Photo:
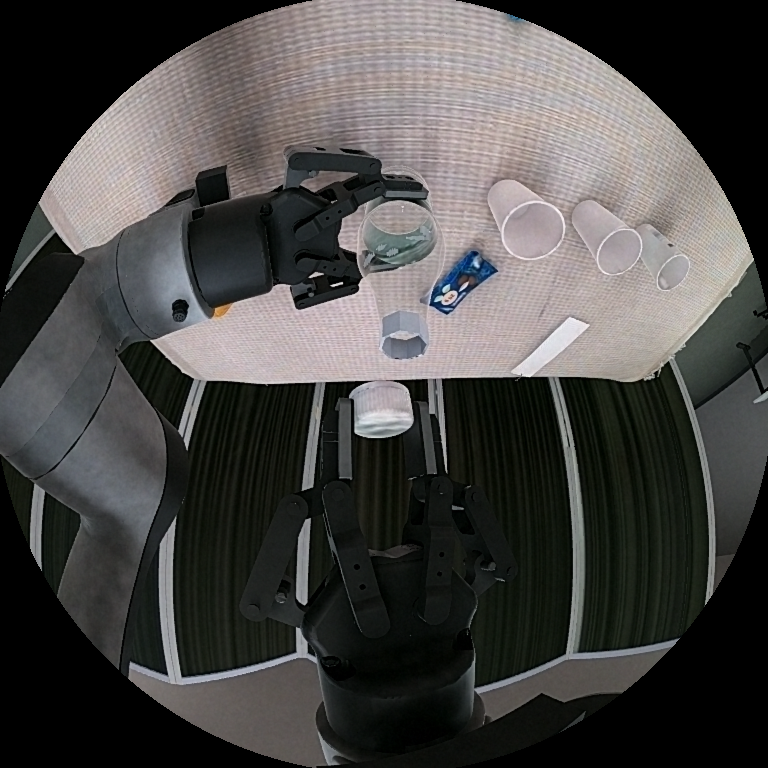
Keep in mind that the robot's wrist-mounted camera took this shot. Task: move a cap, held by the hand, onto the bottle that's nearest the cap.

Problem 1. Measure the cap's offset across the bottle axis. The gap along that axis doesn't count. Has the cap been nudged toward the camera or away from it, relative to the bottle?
Away from it
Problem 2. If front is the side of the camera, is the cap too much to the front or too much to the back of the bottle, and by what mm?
Too much to the back, 14.8 mm.
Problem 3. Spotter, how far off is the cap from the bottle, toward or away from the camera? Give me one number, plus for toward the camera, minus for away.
-14.8 mm
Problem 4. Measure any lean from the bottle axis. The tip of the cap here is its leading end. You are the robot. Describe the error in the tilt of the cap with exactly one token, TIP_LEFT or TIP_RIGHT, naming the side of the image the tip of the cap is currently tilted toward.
TIP_LEFT
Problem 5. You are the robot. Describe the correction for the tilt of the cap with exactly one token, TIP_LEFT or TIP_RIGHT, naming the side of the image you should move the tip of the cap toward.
TIP_RIGHT
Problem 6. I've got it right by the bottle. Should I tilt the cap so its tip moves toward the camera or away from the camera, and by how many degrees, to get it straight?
Tip toward the camera, 4°
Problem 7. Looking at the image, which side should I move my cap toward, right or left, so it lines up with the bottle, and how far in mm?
Right, 12.5 mm
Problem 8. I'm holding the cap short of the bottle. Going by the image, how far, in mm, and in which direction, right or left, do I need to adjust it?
12.5 mm, right
